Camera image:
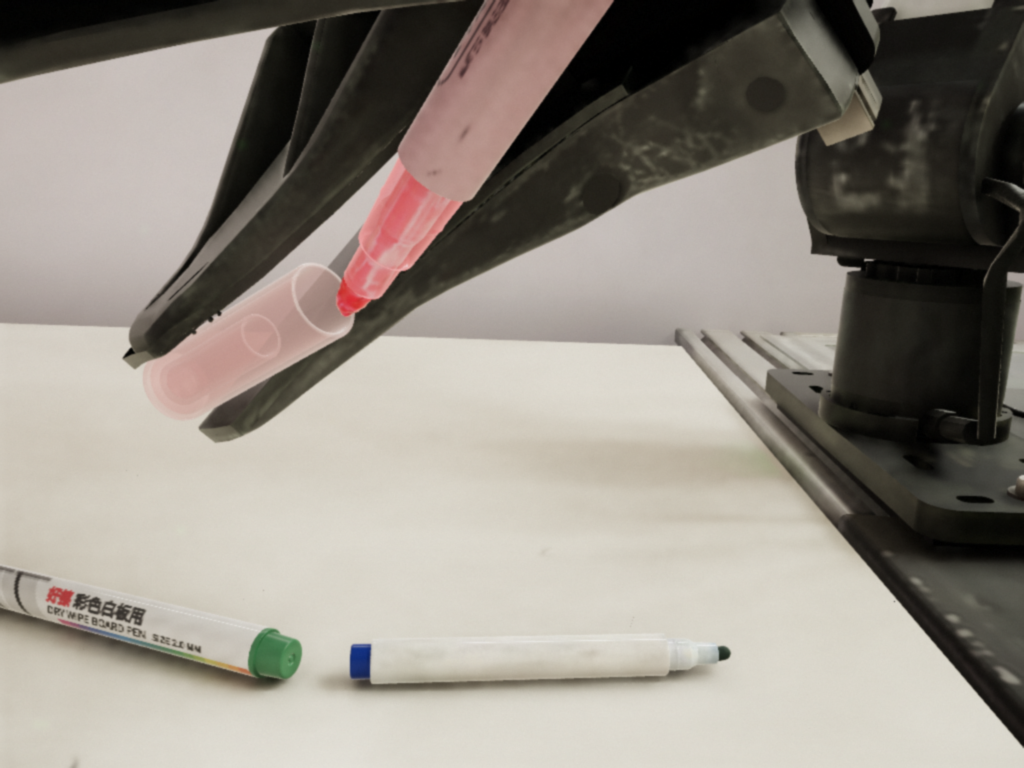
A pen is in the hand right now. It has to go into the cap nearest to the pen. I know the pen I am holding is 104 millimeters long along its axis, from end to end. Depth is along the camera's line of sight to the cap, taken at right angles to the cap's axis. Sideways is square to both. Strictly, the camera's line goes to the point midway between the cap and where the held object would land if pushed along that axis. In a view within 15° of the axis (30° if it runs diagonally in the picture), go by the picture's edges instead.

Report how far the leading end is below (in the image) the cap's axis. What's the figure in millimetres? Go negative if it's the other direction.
2.9

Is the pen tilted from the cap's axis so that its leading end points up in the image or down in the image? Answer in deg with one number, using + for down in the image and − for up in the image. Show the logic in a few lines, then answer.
Leading end at (341, 312)
30 mm back along its center line: (449, 147)
If it were straight, that would be at (502, 223)
The difference has a component of 92.6 px up in the image
At about 8.25 px/mm, that's 92.6 / 8.25 = 11.2 mm
Its tail end leans asin(11.2 / 30) = 22° that way, so its leading end points down in the image
=> 22

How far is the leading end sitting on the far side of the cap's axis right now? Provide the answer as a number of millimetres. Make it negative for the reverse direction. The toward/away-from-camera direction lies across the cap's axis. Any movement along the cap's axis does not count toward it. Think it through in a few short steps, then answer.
Leading end at (341, 312), cap at (324, 299)
Gap along the axis ≈ 8.5 mm
Pushed straight in, it lands at (303, 334)
Its miss has a component of 35.1 px toward the camera
Scale that way ≈ 4.56 px/mm
Offset = 35.1 / 4.56 = 7.7 mm
=> -7.7

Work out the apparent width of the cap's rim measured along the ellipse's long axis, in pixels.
71 px

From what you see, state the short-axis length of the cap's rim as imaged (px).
47 px

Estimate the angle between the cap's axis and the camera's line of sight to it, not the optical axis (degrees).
48 degrees

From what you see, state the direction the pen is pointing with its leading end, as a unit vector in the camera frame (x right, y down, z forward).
[-0.55, 0.64, 0.54]
